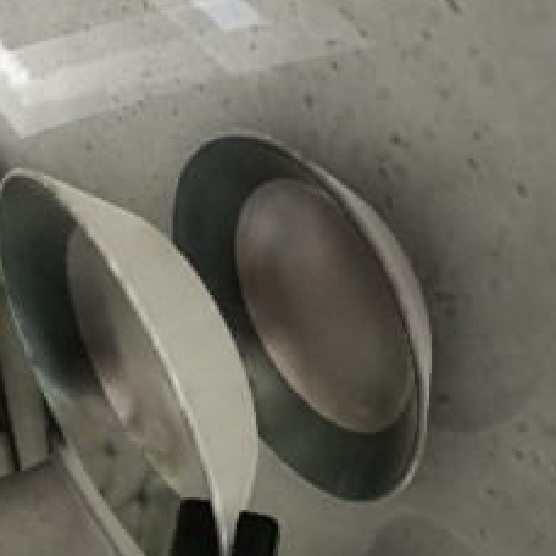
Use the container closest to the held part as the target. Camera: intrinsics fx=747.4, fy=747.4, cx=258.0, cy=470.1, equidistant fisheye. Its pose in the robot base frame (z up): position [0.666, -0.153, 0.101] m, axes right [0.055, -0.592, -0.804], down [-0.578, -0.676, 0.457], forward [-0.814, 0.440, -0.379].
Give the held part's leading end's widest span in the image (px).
285 px

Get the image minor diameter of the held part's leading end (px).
106 px

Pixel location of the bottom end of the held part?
(179, 351)

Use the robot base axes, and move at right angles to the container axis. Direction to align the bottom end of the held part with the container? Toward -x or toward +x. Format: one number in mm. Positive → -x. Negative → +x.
9

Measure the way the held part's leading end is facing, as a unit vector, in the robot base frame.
[-0.01, 0.00, -1.00]

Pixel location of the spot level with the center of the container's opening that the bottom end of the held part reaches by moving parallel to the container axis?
(285, 302)

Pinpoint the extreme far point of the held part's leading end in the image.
(140, 372)

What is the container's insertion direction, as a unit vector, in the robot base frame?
[0.00, 0.00, -1.00]

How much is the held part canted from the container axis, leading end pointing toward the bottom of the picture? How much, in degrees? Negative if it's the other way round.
0

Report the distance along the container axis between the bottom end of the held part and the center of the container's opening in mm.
27 mm

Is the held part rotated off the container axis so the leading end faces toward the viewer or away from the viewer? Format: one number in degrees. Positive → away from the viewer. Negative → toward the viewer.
0

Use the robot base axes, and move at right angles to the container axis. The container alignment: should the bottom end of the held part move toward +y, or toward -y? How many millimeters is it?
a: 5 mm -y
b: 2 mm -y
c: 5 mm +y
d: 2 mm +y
d

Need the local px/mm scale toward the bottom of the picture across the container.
4.5

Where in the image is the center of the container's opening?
(277, 327)

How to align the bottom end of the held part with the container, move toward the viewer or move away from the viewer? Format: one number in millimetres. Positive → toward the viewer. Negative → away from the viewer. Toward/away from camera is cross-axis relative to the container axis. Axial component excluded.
-8

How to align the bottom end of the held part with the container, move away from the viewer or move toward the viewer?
Away

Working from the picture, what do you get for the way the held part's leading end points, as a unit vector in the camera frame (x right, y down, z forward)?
[0.81, -0.45, 0.38]
